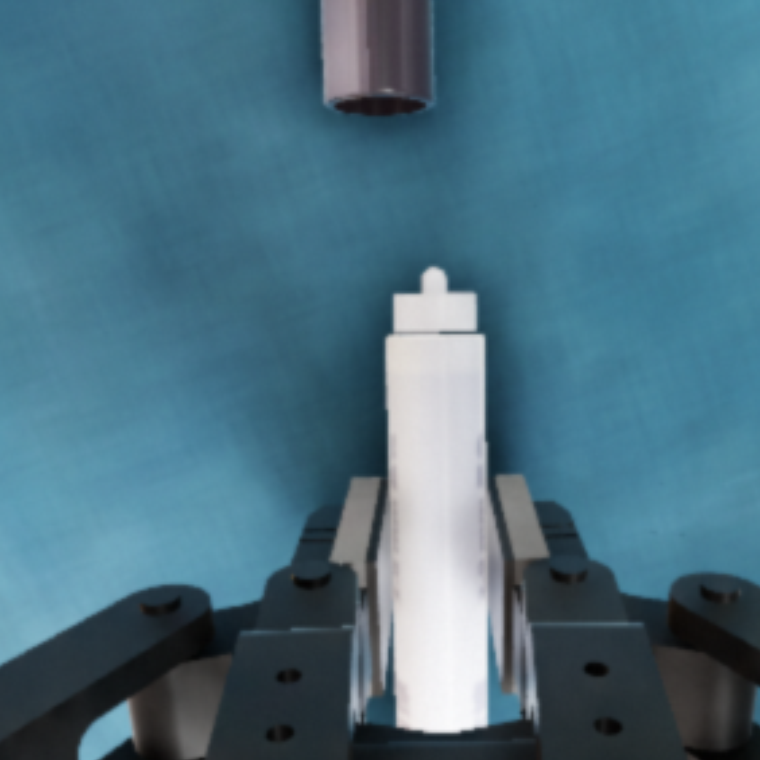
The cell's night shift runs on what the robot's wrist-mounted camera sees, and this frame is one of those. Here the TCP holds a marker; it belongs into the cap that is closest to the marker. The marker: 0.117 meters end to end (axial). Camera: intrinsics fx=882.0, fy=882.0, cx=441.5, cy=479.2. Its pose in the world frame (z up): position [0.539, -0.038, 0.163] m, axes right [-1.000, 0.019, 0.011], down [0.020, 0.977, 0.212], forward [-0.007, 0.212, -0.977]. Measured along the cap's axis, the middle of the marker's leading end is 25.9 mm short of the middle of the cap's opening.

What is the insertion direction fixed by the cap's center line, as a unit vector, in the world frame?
[0.00, -1.00, 0.00]
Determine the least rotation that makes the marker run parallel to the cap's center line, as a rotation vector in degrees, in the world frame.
[-2, 0, 0]
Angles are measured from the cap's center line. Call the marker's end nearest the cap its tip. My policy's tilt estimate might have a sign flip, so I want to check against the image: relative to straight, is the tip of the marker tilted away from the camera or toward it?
The tip is tilted away from the camera.
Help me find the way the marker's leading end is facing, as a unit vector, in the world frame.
[0.00, -1.00, -0.04]
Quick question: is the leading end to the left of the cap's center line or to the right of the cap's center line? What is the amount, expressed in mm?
Right, 8.2 mm
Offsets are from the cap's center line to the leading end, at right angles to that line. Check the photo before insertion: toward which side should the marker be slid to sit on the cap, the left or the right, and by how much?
The left, 8.2 mm
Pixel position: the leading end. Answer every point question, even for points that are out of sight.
[433, 267]
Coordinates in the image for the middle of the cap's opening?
[380, 106]
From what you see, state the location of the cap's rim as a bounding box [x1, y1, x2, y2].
[334, 96, 427, 114]
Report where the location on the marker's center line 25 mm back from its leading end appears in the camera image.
[436, 416]
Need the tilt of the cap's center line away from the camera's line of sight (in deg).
79 degrees
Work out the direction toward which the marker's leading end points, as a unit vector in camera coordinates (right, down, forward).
[-0.02, -0.98, -0.17]
